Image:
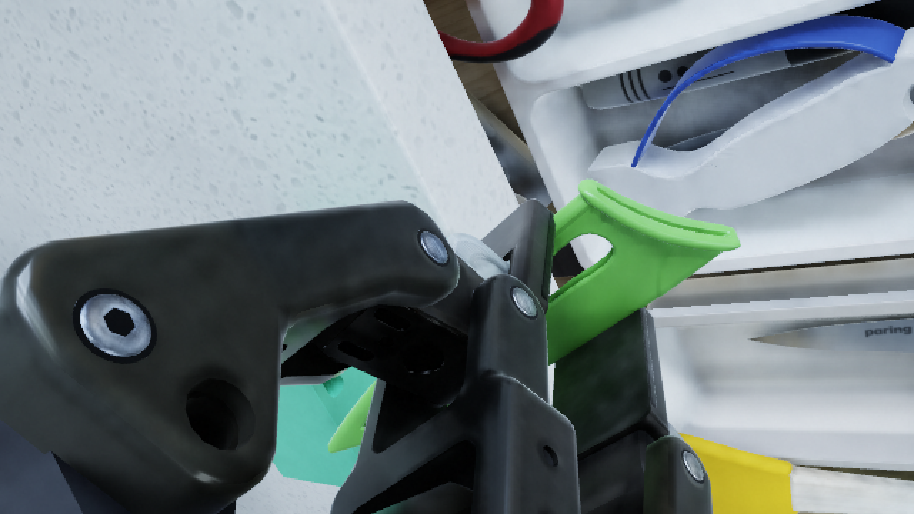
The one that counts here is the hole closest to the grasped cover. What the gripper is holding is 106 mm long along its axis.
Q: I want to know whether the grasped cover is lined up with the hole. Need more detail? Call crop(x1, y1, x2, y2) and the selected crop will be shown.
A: crop(150, 224, 440, 514)
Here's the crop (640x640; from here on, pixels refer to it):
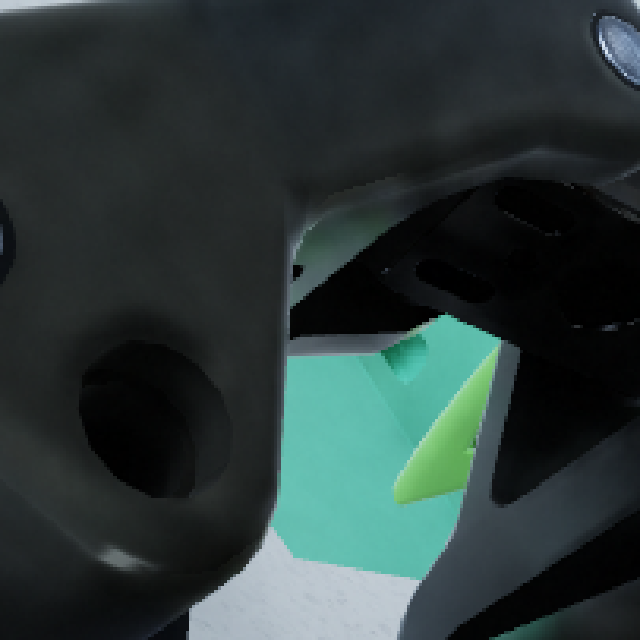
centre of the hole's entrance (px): (390, 326)
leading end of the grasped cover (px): (401, 490)
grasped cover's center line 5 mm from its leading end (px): (432, 471)
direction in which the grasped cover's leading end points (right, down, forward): [-0.74, 0.53, 0.40]
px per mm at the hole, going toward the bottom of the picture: 8.4
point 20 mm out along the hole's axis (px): (518, 333)
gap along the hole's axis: 10.6 mm
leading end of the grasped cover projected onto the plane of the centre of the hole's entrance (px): (334, 481)
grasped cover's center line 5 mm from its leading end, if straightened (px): (435, 495)
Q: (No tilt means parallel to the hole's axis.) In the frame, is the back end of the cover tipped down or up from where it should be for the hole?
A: up
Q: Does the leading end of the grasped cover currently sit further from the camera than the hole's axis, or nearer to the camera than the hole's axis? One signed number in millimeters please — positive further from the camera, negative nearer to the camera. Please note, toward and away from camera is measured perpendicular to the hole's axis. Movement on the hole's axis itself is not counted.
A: -5.9
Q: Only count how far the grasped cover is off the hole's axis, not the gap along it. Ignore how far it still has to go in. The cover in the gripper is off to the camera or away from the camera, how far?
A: To the camera, 5.9 mm.
